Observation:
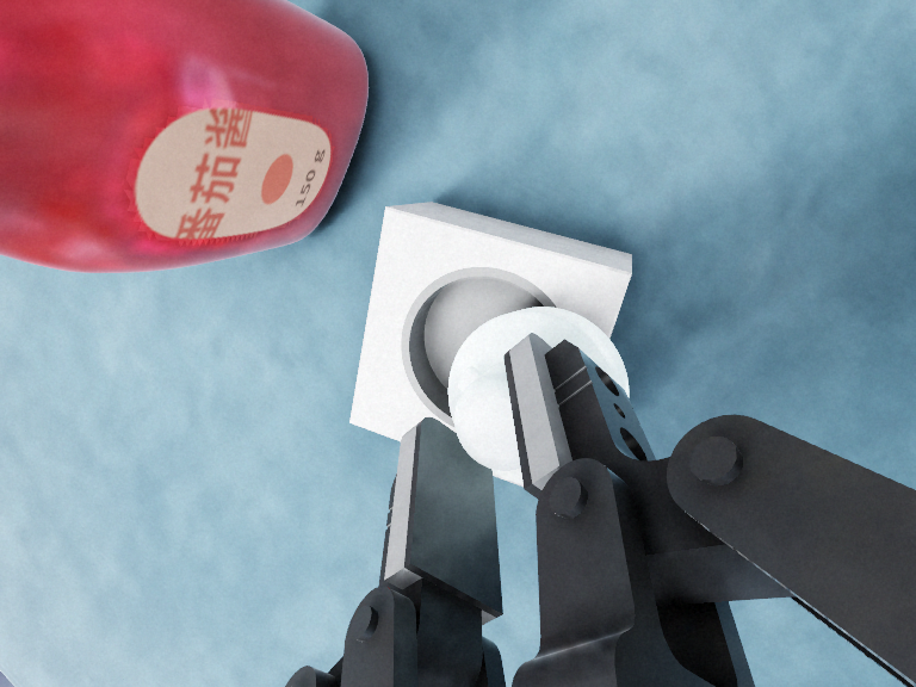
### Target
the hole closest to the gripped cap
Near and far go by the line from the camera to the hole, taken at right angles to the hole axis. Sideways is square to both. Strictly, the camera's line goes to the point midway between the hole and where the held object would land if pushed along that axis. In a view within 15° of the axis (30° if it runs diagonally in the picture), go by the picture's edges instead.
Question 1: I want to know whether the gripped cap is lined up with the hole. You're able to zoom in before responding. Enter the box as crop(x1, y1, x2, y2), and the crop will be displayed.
crop(260, 127, 820, 687)
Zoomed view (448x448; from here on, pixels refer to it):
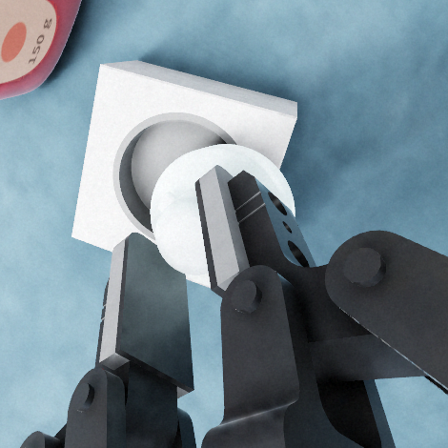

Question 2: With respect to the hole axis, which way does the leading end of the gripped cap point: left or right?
right

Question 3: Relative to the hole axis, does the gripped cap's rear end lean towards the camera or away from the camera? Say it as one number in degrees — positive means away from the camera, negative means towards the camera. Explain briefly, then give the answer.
If it were straight, the gripped cap would be seen about 22° from end-on
It's seen about 20° from end-on
Its rear end leans 22 - 20 = 2° towards the camera, so its leading end points away from the camera
Answer: -2

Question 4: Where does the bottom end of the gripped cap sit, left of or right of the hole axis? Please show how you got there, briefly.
Leading end at (227, 209), hole at (178, 183)
Gap along the axis ≈ 5.9 mm
Pushed straight in, it lands at (230, 202)
Its miss has a component of 54.4 px right
Scale that way ≈ 2.97 px/mm
Offset = 54.4 / 2.97 = 18.3 mm
Answer: right
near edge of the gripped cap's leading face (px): (263, 155)
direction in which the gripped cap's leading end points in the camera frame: [0.42, -0.14, 0.90]
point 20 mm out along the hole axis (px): (161, 202)
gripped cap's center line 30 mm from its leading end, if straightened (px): (210, 250)
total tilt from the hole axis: 11°
